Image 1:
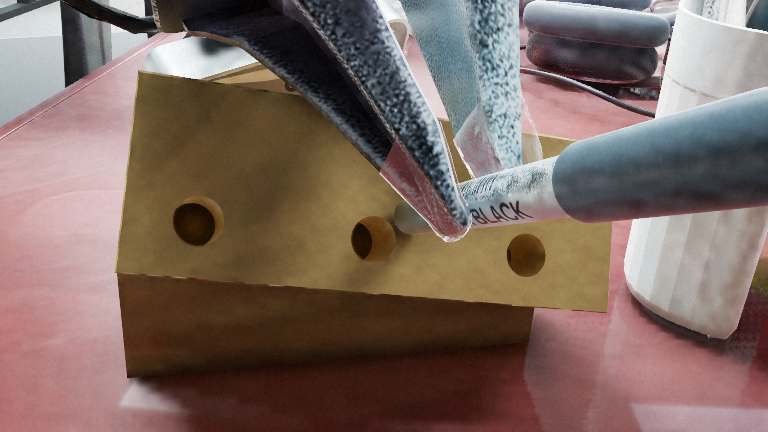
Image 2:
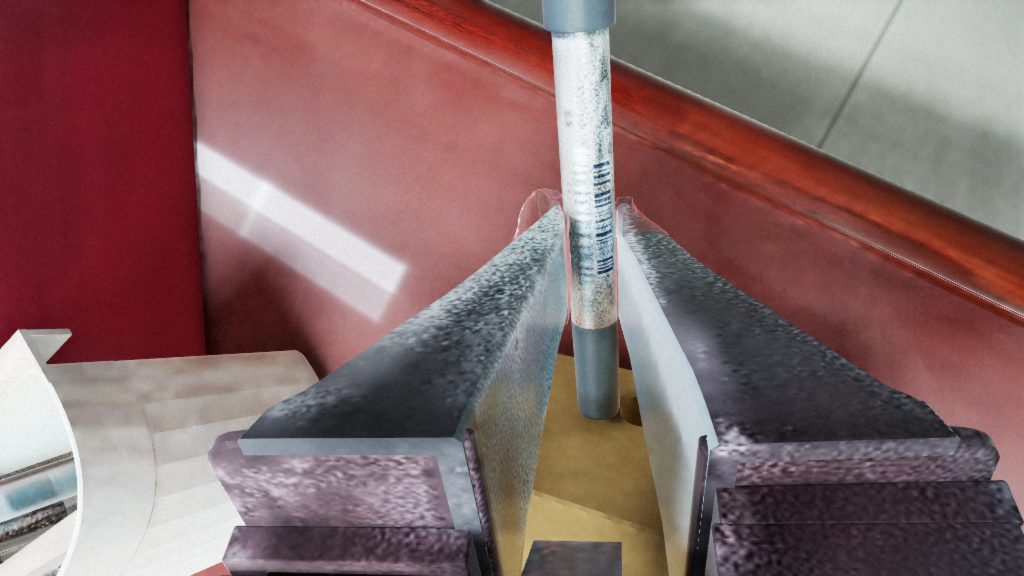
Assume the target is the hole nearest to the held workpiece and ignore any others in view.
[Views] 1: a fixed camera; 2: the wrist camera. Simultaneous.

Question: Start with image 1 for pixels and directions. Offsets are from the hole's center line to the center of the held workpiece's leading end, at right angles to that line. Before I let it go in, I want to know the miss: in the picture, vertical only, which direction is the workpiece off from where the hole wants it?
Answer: Up
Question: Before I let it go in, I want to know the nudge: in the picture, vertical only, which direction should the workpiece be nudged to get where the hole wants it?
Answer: Down
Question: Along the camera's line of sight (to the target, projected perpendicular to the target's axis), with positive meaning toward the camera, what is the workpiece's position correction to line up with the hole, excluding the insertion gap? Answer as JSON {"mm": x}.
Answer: {"mm": 9}
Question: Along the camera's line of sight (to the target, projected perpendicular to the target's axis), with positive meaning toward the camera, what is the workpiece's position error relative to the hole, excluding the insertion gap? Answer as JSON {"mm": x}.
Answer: {"mm": -9}
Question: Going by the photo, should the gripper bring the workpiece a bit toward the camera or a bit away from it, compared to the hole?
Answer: A bit toward the camera, 9 mm.
